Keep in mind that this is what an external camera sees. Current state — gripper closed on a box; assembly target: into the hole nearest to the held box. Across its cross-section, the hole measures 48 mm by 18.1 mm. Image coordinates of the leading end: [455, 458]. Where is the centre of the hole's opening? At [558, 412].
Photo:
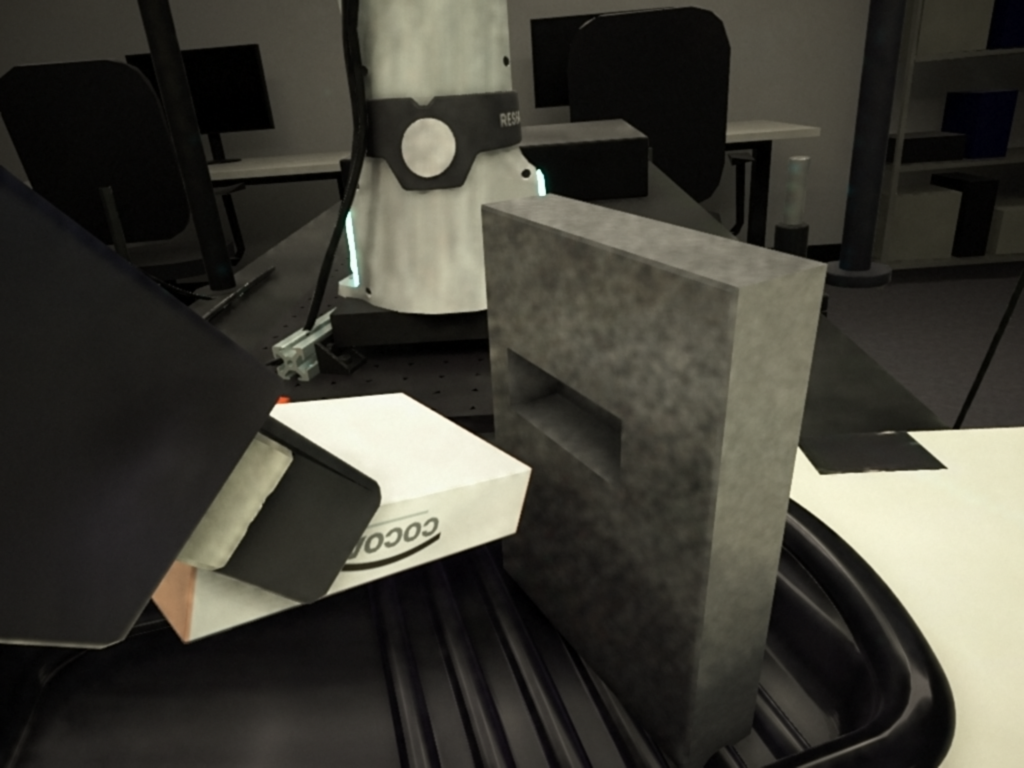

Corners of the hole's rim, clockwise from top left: [507, 347], [621, 419], [619, 491], [510, 407]
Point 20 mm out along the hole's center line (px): [486, 436]
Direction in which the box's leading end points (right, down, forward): [0.67, -0.06, 0.74]
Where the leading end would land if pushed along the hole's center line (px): [541, 428]
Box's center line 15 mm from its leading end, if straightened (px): [397, 477]

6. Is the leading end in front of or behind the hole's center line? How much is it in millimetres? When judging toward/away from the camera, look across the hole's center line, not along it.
11.2 mm behind

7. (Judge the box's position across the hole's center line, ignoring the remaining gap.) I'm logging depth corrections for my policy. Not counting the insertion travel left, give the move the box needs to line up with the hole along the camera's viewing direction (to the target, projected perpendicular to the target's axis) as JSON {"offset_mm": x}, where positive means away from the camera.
{"offset_mm": -11.2}

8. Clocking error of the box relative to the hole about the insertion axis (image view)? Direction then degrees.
CW 2 deg

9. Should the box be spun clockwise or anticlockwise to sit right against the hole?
anticlockwise

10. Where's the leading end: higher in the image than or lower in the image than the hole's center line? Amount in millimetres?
2.5 mm lower

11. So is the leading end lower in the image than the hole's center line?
Yes

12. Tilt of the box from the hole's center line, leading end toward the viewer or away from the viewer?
Away

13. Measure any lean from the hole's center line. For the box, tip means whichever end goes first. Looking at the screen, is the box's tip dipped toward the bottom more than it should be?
Yes

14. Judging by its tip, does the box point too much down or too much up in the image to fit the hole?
down

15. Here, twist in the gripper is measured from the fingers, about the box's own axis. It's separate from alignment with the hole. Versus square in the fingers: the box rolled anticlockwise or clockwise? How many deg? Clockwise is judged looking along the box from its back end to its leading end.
6 degrees clockwise
